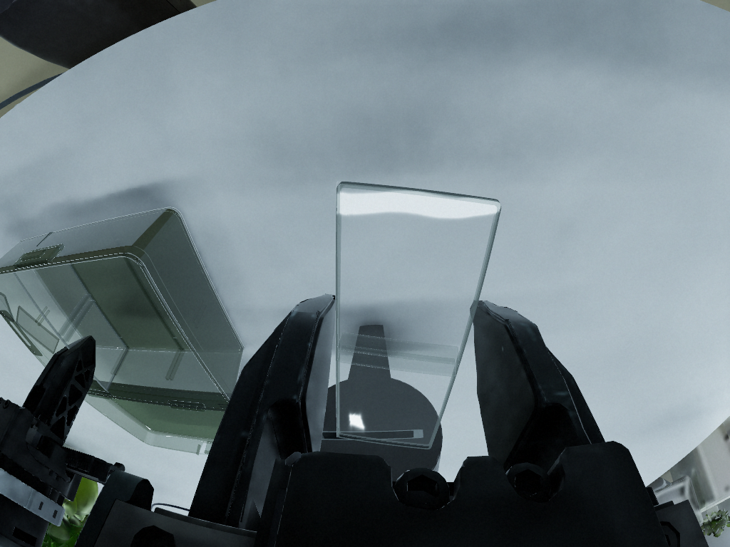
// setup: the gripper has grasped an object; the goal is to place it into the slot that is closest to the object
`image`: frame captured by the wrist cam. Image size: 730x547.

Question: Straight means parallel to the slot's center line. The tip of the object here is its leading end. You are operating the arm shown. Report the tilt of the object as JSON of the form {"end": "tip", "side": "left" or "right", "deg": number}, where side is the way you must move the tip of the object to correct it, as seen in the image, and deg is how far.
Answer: {"end": "tip", "side": "right", "deg": 10}
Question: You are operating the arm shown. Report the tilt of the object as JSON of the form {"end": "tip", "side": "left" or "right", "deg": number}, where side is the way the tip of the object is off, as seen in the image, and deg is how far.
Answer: {"end": "tip", "side": "left", "deg": 10}
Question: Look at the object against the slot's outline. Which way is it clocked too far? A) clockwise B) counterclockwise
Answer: A
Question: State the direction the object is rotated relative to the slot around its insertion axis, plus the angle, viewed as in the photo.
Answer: clockwise, 6°
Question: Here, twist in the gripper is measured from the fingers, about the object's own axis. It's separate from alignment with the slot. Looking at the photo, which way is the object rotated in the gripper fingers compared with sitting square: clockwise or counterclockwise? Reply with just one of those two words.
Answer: clockwise
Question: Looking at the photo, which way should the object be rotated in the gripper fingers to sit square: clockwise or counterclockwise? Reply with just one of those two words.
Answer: counterclockwise
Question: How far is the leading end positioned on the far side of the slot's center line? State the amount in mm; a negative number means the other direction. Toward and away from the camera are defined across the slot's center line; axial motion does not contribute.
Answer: -8
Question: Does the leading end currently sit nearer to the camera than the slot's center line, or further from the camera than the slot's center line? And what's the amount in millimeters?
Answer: 8 mm nearer
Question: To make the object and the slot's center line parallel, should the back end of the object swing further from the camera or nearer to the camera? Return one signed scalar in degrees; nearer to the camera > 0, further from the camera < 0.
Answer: 5
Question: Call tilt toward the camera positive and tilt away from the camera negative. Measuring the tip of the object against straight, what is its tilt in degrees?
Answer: +5°
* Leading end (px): (383, 442)
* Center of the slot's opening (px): (366, 435)
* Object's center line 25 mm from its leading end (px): (389, 409)
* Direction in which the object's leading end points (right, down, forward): [-0.05, 0.84, 0.54]
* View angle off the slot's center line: 26°
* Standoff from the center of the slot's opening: 5 mm
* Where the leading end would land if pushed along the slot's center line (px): (384, 447)
